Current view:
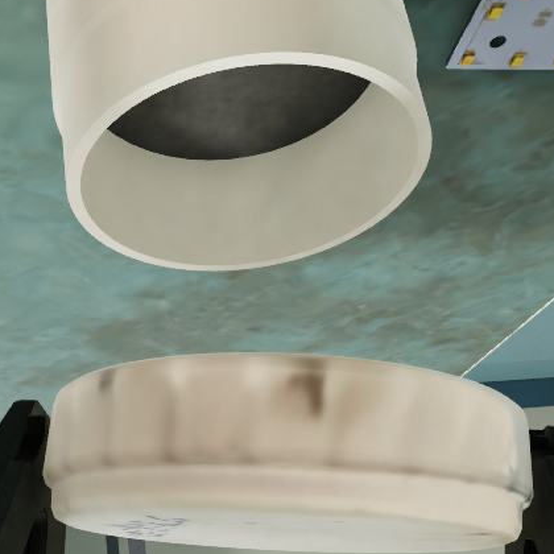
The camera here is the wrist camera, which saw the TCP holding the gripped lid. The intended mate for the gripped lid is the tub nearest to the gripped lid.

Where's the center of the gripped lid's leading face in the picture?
(288, 418)

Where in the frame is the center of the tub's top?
(252, 183)

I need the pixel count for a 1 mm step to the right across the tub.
6.8

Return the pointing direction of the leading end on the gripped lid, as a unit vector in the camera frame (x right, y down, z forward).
[0.05, -0.96, 0.29]

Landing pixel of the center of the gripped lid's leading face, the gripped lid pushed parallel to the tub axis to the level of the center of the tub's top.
(251, 202)

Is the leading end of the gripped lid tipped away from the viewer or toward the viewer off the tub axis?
toward

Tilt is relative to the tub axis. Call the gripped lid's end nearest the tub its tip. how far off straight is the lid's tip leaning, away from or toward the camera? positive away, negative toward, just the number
-4°

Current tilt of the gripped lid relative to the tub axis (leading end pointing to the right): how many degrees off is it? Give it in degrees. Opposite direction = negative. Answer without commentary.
+12

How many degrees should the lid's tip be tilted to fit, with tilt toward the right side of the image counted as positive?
-12°

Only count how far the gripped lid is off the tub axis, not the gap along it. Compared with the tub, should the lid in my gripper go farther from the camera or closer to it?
It should go closer to the camera.

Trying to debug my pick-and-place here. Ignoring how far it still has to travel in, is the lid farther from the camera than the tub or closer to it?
Farther
